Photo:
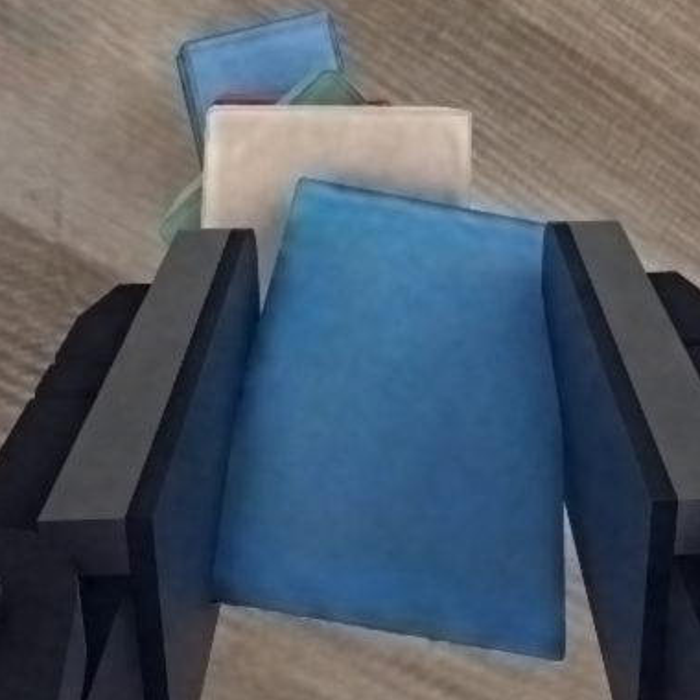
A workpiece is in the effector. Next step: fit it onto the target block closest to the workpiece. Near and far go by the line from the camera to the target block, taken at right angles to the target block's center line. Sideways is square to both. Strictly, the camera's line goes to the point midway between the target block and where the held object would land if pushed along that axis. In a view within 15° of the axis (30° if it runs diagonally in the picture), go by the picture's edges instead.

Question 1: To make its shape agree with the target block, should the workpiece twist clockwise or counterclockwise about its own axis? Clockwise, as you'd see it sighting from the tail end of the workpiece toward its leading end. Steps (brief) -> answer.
Across its leading end, its midline runs from [272, 305] to [538, 354]
Matched to the target block, that would run from [270, 329] to [541, 331]
So it's rolled about 10° clockwise
Answer: Counterclockwise
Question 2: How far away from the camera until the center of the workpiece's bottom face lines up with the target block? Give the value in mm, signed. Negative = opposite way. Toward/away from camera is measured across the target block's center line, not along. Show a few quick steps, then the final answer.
Leading end at [406, 330], target block at [339, 238]
Gap along the axis ≈ 4.1 mm
Pushed straight on, it lands at [400, 319]
Its miss has a component of 101.1 px away from the camera
Scale that way ≈ 8.77 px/mm
Offset = 101.1 / 8.77 = 11.5 mm
Answer: -11.5
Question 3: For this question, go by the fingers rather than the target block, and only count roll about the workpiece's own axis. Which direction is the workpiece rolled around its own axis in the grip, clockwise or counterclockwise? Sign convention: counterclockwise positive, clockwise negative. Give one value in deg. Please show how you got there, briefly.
Across its leading end, its midline runs from [272, 305] to [538, 354]
Square in the fingers, that would run from [270, 333] to [541, 326]
So it's rolled about 12° clockwise
Answer: -12
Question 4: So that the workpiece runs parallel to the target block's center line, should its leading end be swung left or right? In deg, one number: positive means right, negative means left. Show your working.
Leading end at [406, 330]
20 mm back along its center line: [409, 399]
If it were straight, that would be at [445, 395]
The difference has a component of 33.4 px left
At about 11.8 px/mm, that's 33.4 / 11.8 = 2.8 mm
Its tail end leans asin(2.8 / 20) = 8° that way, so its leading end points right
Answer: -8
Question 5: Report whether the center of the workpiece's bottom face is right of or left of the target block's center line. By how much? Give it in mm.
Right, 1.4 mm
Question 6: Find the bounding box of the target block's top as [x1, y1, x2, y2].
[193, 107, 473, 378]
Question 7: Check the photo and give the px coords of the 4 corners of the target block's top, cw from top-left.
[204, 107], [473, 110], [470, 364], [193, 378]
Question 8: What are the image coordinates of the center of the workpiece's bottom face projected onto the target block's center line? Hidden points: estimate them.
[343, 245]
